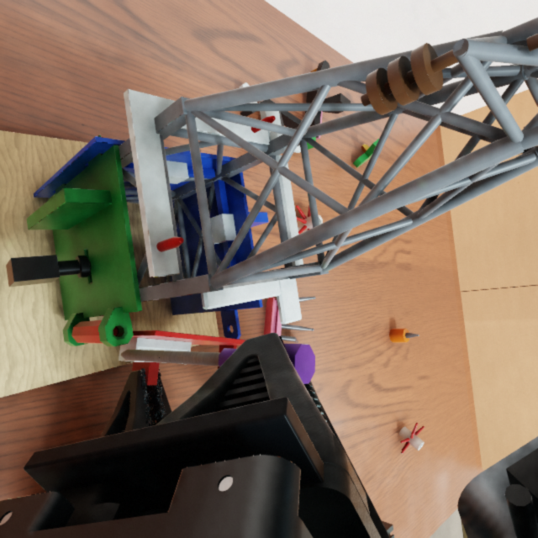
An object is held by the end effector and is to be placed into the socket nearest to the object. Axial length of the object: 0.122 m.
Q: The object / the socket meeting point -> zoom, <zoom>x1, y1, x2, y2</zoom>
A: <zoom>70, 300, 170, 400</zoom>
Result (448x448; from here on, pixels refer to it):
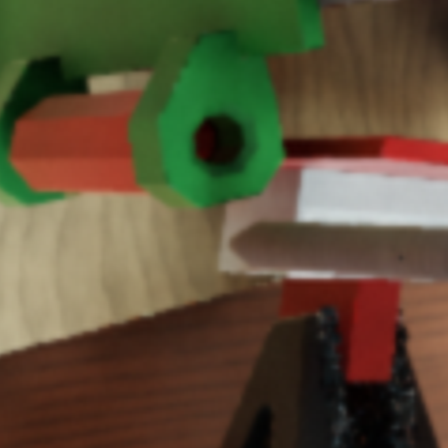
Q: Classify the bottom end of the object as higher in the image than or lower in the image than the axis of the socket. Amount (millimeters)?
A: 13.1 mm lower
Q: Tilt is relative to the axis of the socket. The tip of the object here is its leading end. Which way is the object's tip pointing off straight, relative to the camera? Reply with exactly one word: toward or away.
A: toward
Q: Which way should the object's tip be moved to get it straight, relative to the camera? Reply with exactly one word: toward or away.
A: away
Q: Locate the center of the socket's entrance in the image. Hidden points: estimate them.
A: (223, 139)
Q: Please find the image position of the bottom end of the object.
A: (235, 243)
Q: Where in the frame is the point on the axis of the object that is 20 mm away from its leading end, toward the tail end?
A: (331, 248)
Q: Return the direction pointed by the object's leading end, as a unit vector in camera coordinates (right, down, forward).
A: [-0.80, 0.10, 0.59]
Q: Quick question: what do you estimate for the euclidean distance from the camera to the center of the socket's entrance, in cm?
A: 24.9 cm
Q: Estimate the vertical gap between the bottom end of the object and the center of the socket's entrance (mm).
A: 4.1
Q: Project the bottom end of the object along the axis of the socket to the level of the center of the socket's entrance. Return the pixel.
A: (221, 242)
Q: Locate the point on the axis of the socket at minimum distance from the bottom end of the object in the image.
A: (237, 139)
